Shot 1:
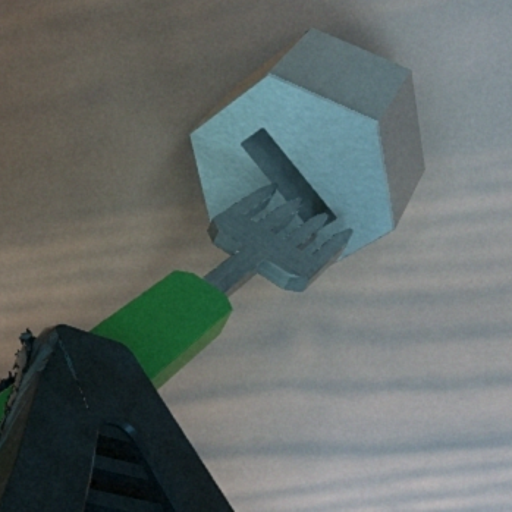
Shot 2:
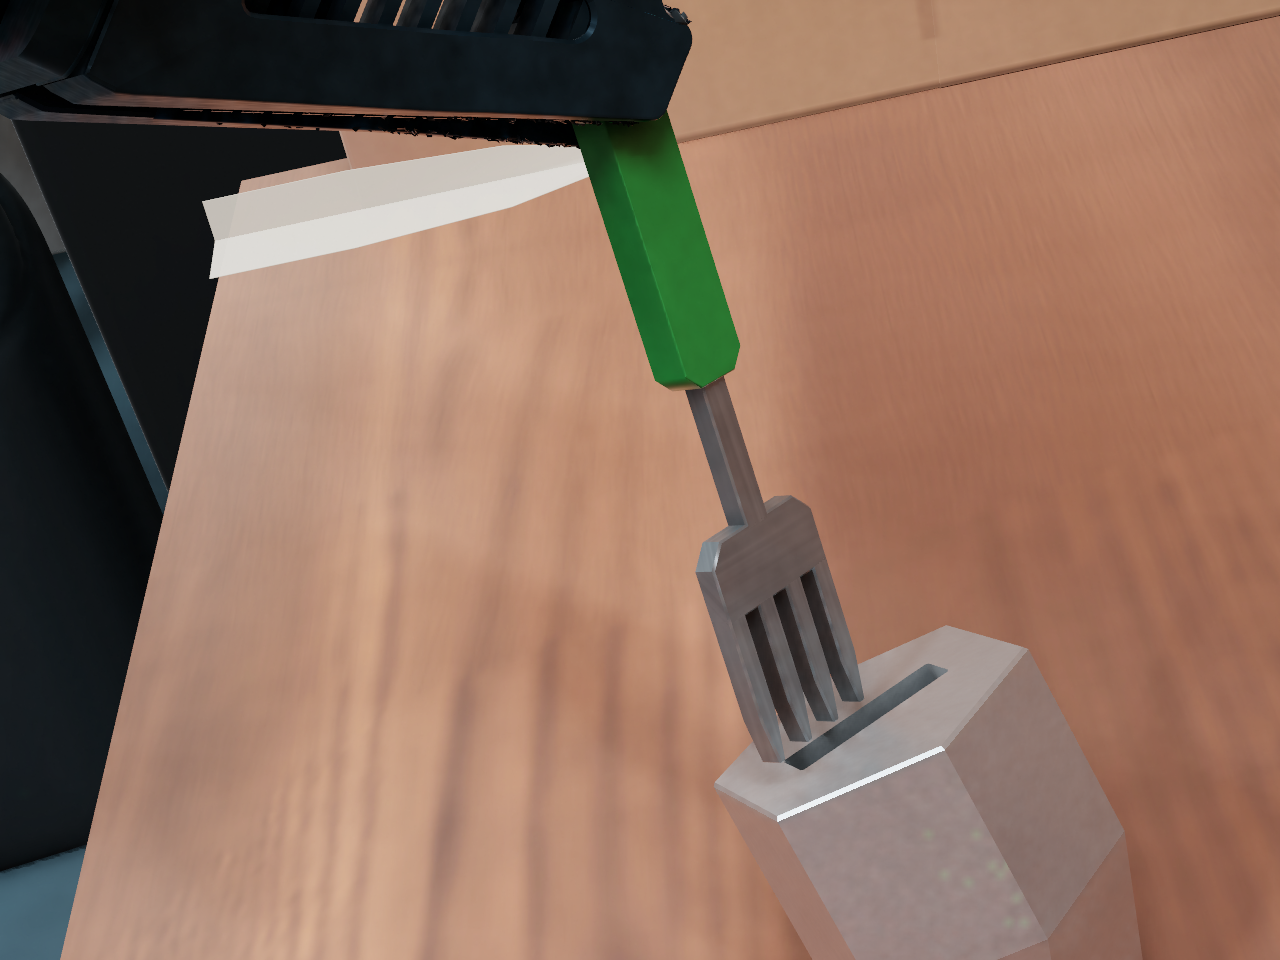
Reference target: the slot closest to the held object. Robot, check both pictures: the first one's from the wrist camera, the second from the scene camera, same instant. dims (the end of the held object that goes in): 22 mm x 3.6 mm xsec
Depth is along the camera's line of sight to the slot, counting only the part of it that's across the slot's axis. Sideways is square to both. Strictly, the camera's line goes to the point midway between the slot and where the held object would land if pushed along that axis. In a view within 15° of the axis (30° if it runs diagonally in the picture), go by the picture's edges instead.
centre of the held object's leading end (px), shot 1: (310, 212)
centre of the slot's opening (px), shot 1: (288, 180)
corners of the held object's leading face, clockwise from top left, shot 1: (274, 181), (355, 230), (347, 244), (267, 194)
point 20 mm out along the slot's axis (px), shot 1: (257, 223)
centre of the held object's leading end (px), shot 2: (814, 730)
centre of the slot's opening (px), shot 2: (865, 715)
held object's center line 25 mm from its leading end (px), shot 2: (762, 565)
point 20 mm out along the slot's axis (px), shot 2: (799, 595)
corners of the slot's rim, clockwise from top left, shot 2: (782, 761), (927, 662), (949, 670), (802, 771)
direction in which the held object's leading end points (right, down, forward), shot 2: [0.30, 0.92, 0.24]
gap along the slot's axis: 3 mm
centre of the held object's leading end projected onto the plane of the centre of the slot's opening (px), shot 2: (824, 747)
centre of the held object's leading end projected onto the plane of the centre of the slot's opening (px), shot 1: (314, 206)
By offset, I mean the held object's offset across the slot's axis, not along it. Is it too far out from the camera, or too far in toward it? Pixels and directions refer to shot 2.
Too far in toward the camera, 3 mm.
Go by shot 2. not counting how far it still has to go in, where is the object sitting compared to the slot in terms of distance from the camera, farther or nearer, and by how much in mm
nearer, 3 mm
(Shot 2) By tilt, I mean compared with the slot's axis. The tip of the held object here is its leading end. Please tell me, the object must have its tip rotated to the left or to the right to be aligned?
To the right.
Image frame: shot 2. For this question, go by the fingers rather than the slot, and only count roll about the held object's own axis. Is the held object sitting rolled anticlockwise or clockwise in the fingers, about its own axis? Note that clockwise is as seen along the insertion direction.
anticlockwise
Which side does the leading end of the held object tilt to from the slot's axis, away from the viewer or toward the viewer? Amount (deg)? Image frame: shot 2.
1° away
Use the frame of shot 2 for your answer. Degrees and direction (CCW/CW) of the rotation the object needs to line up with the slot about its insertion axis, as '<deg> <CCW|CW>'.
27 CW
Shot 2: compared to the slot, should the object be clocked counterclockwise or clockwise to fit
clockwise
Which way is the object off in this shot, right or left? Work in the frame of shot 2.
It's off to the left.
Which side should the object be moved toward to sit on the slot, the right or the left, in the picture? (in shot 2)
right
